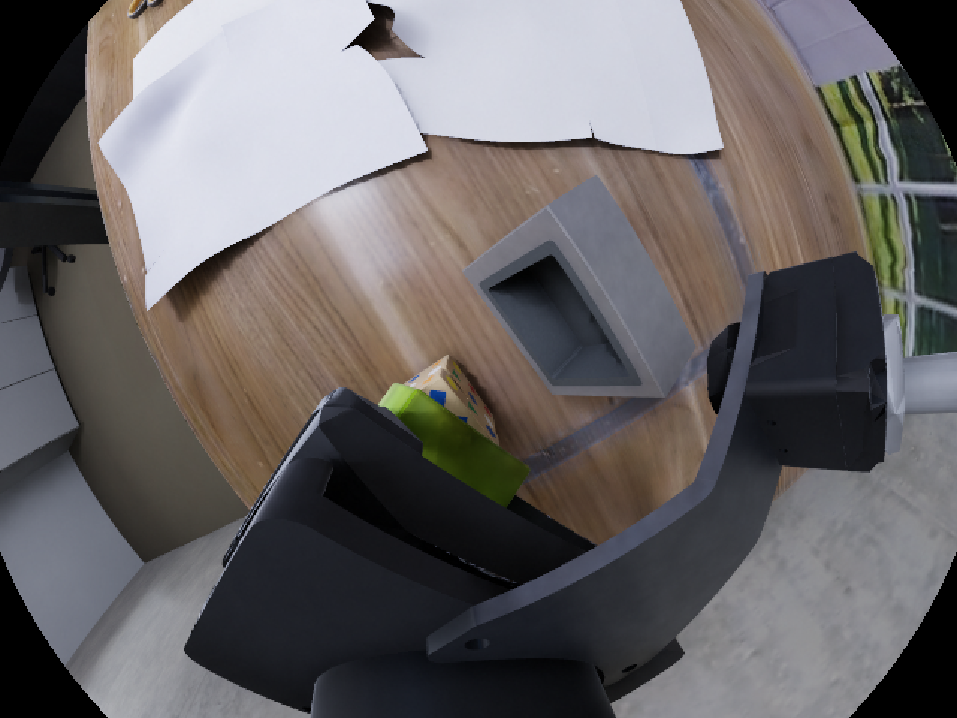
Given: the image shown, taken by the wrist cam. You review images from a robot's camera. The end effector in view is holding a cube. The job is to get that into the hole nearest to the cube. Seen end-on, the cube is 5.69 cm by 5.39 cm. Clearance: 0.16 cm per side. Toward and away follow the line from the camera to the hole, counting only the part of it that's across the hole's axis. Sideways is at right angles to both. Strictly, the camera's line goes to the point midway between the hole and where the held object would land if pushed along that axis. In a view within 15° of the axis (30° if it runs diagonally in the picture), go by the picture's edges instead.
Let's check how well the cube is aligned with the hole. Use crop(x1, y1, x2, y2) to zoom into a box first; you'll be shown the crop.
crop(360, 230, 710, 580)
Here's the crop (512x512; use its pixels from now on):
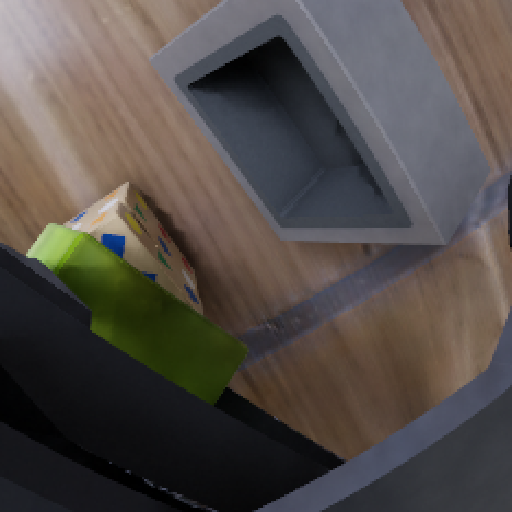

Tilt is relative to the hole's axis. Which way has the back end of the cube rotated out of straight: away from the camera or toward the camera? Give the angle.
Away from the camera, 7°

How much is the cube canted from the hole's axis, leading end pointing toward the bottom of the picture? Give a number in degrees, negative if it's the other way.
-12

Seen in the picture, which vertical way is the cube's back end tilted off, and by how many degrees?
Down, 12°

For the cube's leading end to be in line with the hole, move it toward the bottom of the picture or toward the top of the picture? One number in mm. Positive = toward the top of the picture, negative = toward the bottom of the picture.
0

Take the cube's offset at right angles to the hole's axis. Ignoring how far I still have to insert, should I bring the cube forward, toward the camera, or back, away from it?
I should bring it forward.

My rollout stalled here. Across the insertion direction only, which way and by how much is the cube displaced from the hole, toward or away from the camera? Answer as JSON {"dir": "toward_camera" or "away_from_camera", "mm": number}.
{"dir": "away_from_camera", "mm": 15}

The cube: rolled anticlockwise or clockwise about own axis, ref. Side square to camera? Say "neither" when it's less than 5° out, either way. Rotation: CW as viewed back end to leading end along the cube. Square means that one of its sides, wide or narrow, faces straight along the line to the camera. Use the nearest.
clockwise
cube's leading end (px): x=141, y=279
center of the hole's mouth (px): x=282, y=143
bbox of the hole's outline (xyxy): [185, 34, 395, 218]
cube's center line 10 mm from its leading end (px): x=122, y=307
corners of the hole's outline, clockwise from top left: x=185, y=86, x=280, y=34, x=395, y=214, x=281, y=218
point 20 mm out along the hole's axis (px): x=241, y=183
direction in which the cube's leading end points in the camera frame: [0.55, -0.80, 0.24]
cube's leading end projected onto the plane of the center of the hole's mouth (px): x=265, y=160
